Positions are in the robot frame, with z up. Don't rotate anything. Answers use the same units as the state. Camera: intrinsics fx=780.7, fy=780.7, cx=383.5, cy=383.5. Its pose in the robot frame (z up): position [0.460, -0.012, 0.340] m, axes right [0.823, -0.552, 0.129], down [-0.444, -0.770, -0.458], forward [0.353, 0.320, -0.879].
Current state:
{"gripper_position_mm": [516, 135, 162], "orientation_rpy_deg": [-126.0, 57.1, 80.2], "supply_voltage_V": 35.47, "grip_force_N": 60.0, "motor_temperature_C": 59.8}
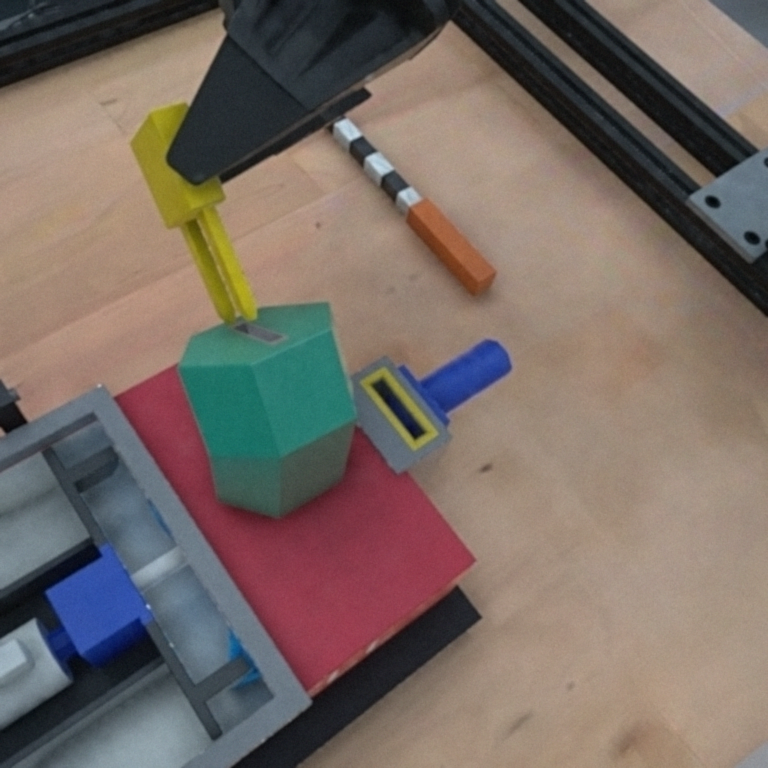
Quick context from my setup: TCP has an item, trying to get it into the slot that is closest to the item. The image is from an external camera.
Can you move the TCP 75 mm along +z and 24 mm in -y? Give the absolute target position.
[516, 111, 237]

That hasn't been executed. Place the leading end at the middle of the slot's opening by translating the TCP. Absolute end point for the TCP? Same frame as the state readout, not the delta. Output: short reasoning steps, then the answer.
Now at [516, 135, 162]
Move by [3, -4, -3]
x: 516 + 3 = 519
y: 135 - 4 = 131
z: 162 - 3 = 159
Final answer: [519, 131, 159]
